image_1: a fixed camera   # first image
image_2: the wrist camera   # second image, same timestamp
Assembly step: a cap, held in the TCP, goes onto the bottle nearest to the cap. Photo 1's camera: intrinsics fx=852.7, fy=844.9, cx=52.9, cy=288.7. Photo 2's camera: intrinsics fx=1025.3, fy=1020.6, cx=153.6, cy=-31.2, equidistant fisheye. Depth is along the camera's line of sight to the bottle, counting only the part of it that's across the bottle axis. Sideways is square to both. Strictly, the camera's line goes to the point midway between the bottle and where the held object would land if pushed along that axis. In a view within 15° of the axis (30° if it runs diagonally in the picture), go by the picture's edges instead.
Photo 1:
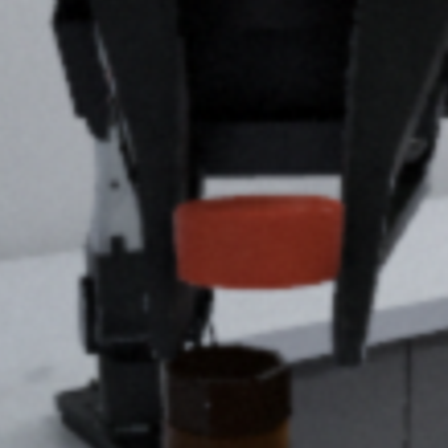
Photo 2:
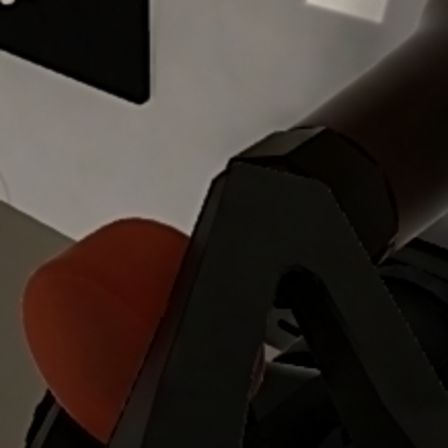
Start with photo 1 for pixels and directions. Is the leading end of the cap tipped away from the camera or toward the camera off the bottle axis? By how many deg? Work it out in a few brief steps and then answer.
If it were straight, the cap would be seen about 77° from end-on
It's seen about 79° from end-on
Its tail end leans 79 - 77 = 2° away from the camera, so its leading end points toward the camera
Answer: toward, 2°

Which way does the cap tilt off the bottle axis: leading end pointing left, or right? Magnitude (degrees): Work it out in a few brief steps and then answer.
Leading end at (256, 275)
10 mm back along its center line: (256, 223)
If it were straight, that would be at (255, 223)
The difference has a component of 0.9 px right
At about 5.53 px/mm, that's 0.9 / 5.53 = 0.2 mm
Its tail end leans asin(0.2 / 10) = 1° that way, so its leading end points left
Answer: left, 1°
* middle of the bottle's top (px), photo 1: (223, 362)
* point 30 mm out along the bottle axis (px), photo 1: (218, 210)
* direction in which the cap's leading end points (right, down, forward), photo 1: [0.06, 0.98, 0.19]
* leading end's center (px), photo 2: (175, 314)
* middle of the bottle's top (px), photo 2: (279, 235)
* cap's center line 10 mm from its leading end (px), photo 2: (123, 352)
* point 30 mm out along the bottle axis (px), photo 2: (128, 340)
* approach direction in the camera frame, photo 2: [0.67, -0.24, 0.70]
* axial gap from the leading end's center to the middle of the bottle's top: 17.2 mm
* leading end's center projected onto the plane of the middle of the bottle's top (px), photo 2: (255, 257)
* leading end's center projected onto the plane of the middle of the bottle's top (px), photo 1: (259, 362)

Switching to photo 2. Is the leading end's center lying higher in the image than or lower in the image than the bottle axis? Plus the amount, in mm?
lower, 0.5 mm

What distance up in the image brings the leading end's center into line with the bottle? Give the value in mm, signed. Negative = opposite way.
0.5

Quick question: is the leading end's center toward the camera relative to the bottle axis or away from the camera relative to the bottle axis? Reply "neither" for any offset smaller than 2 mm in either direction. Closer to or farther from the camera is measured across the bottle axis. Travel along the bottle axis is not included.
away
